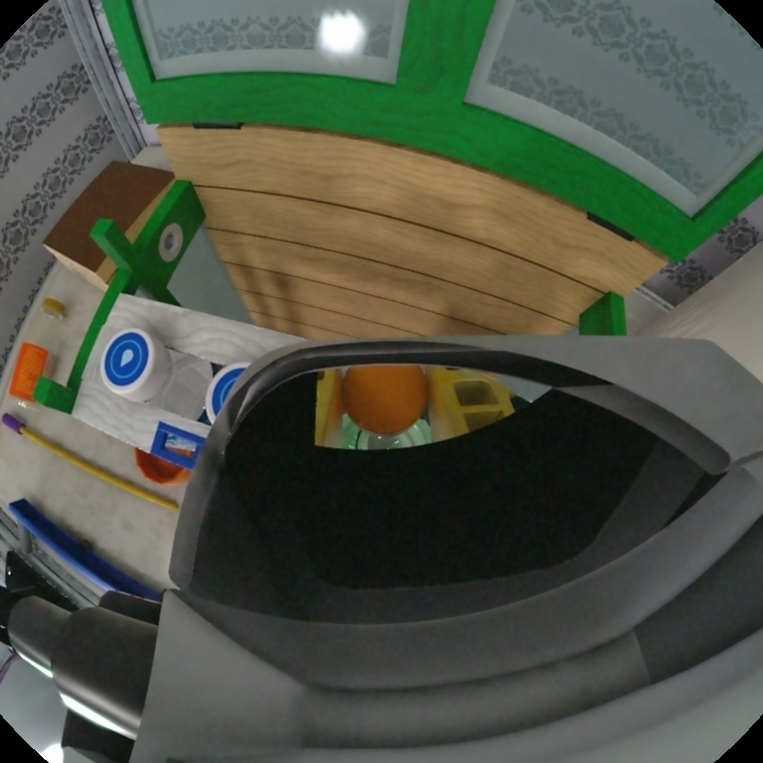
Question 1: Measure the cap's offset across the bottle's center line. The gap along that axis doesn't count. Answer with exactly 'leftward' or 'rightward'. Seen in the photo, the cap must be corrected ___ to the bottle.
rightward
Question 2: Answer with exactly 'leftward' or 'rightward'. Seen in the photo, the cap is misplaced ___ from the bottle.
leftward
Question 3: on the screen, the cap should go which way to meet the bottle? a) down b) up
a
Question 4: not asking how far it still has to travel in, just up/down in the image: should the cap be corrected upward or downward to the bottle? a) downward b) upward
a
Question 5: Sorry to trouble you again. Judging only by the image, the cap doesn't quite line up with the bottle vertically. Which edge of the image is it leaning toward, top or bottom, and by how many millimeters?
Top, 17 mm
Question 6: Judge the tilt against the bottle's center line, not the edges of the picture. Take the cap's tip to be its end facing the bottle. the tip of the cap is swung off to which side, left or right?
right
